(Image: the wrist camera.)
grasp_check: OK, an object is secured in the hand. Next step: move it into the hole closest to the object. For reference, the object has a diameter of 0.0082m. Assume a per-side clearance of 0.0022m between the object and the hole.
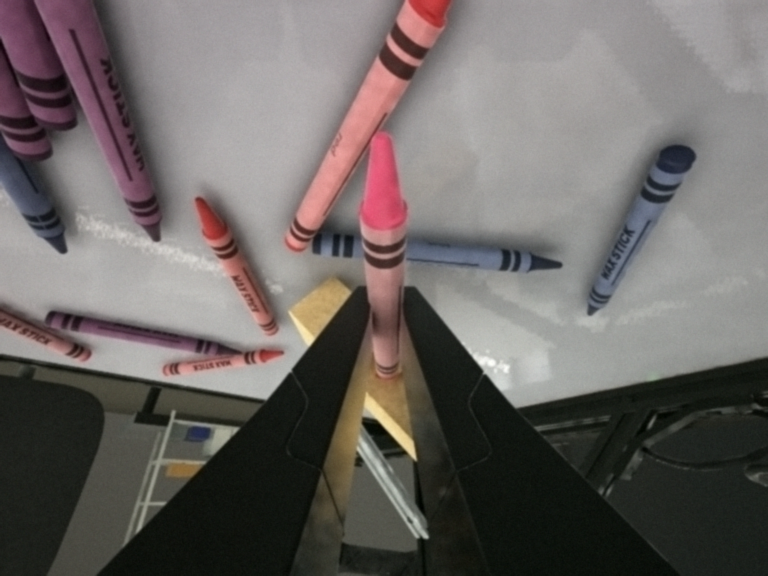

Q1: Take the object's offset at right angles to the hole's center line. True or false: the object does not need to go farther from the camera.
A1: False
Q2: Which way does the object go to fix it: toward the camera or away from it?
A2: Away from the camera, 3 mm.
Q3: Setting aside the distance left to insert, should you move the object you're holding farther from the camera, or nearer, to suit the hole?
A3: Farther
